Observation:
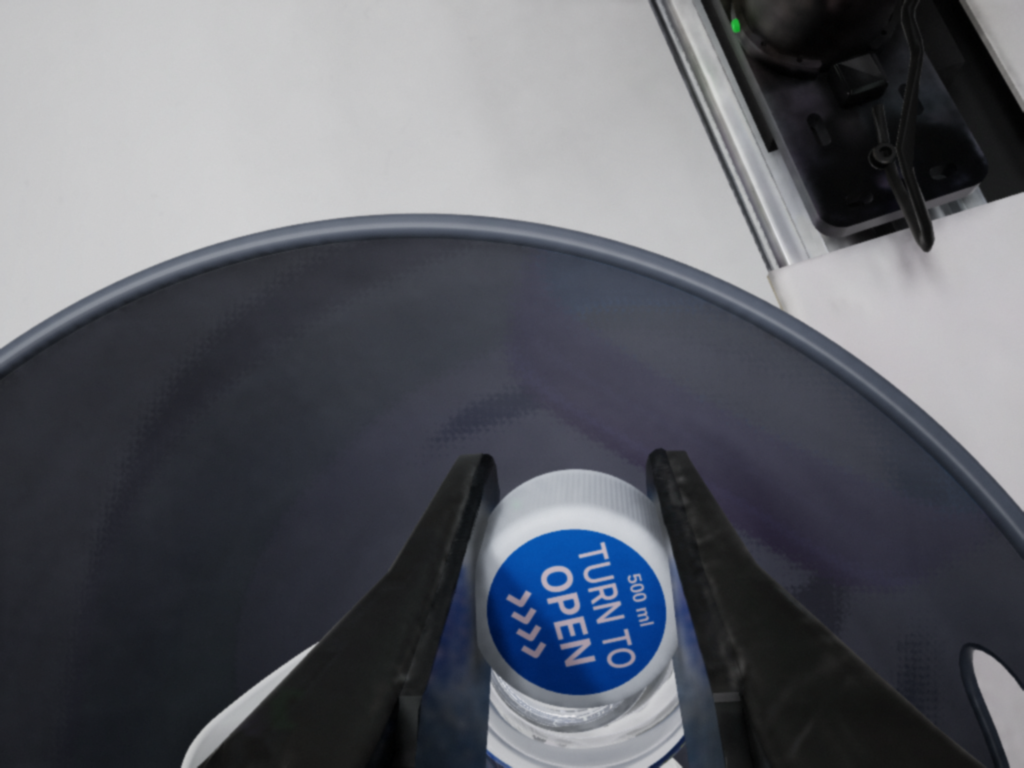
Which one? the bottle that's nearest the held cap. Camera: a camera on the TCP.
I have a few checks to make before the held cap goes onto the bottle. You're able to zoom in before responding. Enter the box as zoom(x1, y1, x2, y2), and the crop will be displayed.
zoom(270, 318, 720, 768)
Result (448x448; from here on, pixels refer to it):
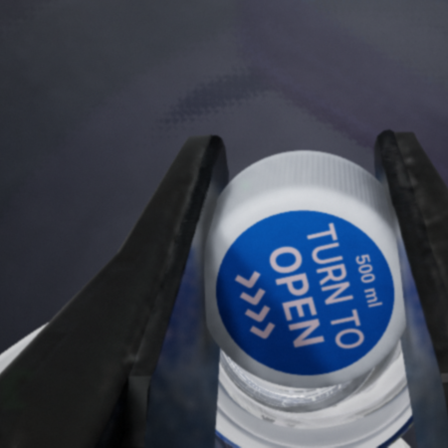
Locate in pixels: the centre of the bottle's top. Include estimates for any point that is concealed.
[290, 320]
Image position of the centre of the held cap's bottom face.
[305, 246]
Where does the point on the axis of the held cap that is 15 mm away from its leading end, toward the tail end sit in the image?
[304, 289]
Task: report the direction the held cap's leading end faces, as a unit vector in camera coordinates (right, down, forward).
[0.08, -0.20, 0.98]
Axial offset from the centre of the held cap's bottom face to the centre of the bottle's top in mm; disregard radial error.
Unclear when looking along the axis: roughly 4 to 20 mm. A side view would help.
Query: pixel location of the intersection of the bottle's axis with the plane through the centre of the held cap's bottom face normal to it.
[286, 321]
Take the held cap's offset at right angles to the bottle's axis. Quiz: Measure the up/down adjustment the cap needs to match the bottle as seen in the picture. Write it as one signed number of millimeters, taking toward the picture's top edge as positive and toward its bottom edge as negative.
-11 mm
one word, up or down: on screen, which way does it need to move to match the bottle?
down
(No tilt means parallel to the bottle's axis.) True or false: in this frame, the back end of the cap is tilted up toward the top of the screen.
False
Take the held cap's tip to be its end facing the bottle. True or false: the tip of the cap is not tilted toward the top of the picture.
False
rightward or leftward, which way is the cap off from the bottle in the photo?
rightward
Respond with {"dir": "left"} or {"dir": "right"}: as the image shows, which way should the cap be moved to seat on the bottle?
{"dir": "left"}
